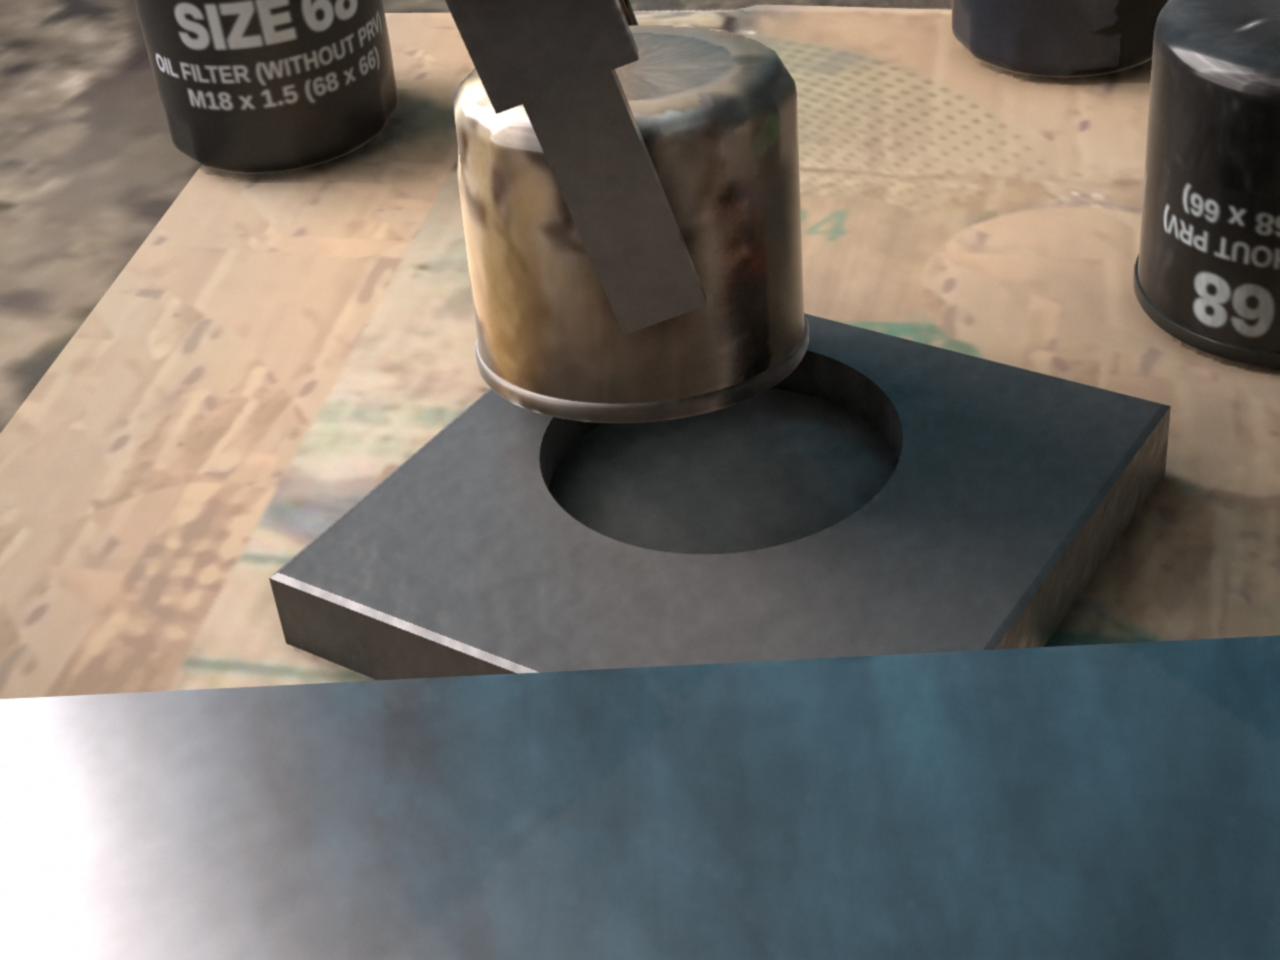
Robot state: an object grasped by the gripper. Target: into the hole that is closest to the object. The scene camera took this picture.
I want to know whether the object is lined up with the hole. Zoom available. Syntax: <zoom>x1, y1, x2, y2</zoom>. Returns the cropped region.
<zoom>250, 0, 990, 740</zoom>
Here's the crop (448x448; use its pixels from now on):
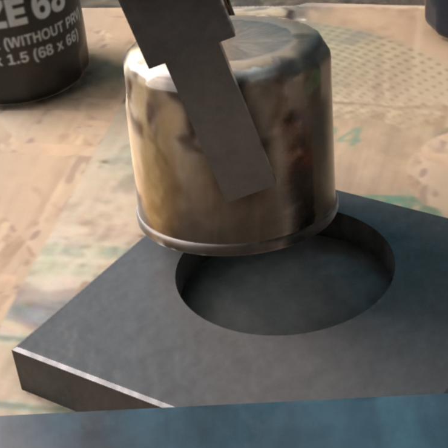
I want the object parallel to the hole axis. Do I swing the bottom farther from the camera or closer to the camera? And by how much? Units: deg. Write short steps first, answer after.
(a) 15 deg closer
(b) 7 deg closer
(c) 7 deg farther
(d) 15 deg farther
Bottom at (237, 213)
50 mm back along its center line: (226, 71)
If it were straight, that would be at (223, 79)
The difference has a component of 9.0 px farther from the camera
At about 1.42 px/mm, that's 9.0 / 1.42 = 6.3 mm
Its rear end leans asin(6.3 / 50) = 7° that way, so its bottom points closer to the camera
Answer: c
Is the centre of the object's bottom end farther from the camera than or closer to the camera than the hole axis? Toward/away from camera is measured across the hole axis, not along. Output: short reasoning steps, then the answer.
Bottom at (237, 213), hole at (284, 266)
Gap along the axis ≈ 11.3 mm
Pushed straight in, it lands at (240, 241)
Its miss has a component of 29.3 px farther from the camera
Scale that way ≈ 1.69 px/mm
Offset = 29.3 / 1.69 = 17.3 mm
Answer: Farther
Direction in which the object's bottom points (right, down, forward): [0.07, 0.87, 0.48]
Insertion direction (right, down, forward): [0.09, 0.80, 0.59]
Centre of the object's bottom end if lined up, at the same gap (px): (282, 238)
